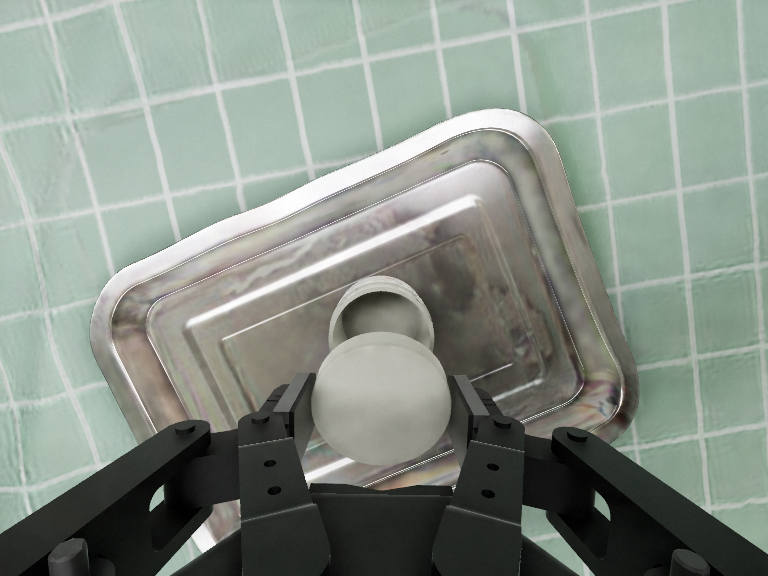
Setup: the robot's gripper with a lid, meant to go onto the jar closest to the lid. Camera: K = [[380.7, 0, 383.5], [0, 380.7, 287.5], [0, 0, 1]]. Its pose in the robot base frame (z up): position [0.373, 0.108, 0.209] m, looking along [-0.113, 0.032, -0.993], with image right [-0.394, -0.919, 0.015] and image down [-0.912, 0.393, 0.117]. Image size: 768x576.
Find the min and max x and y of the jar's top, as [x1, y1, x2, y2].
[329, 287, 433, 389]
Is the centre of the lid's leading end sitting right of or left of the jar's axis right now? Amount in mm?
left, 0.6 mm
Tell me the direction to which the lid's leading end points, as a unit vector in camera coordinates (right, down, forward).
[0.00, -0.30, 0.95]
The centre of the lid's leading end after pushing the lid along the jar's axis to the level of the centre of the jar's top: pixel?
(381, 379)
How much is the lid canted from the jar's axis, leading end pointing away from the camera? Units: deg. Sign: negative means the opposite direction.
-11
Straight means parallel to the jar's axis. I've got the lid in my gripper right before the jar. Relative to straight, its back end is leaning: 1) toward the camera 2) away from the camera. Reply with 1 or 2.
2
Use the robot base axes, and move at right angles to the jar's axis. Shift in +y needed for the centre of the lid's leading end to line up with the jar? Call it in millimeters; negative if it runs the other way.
-7.3
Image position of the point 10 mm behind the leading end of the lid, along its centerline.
(381, 406)
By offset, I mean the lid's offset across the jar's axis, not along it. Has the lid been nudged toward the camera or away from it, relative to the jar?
Away from it
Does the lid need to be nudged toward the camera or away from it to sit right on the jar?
Toward it
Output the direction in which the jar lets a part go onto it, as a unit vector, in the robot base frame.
[0.00, 0.00, -1.00]
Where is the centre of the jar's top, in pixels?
(381, 339)
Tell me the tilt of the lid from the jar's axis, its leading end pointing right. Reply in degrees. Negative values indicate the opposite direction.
1
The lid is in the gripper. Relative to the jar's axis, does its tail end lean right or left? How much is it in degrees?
left, 1°
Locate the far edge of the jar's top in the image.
(382, 390)
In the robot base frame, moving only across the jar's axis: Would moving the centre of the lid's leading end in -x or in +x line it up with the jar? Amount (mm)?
+x, 16.7 mm
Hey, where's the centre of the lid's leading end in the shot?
(381, 391)
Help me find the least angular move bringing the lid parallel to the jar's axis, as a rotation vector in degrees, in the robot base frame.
[5, 10, 0]
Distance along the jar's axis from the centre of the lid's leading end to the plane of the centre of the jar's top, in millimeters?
Can't tell exactly when looking along the axis: probably 6 to 23 mm. A look from the side would help.
